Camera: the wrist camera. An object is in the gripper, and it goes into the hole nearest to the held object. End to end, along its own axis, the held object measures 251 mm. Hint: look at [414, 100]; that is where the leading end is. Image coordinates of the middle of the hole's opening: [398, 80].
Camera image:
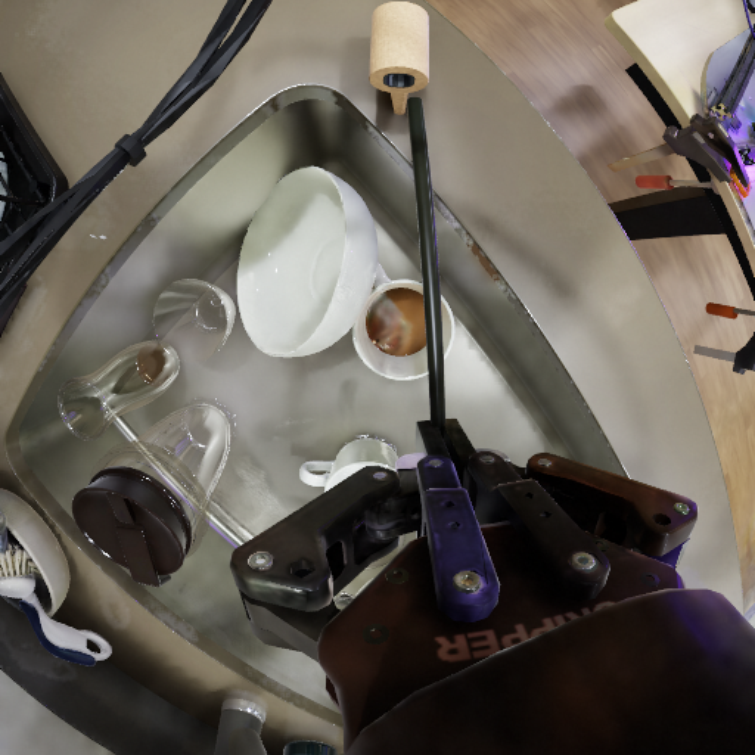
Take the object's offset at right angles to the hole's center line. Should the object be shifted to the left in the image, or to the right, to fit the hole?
It should be shifted to the left.

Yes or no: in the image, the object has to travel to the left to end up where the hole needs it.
Yes

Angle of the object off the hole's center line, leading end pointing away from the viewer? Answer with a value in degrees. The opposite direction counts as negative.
13

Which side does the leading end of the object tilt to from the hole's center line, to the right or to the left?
left

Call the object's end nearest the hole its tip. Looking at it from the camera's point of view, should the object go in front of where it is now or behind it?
front
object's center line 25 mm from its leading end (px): [418, 138]
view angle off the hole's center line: 60°
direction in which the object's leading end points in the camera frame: [-0.04, -1.00, 0.00]
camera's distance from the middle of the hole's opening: 20.7 cm

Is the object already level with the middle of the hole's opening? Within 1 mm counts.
no
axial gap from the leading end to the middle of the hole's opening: 7 mm
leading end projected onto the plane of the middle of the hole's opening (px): [414, 89]
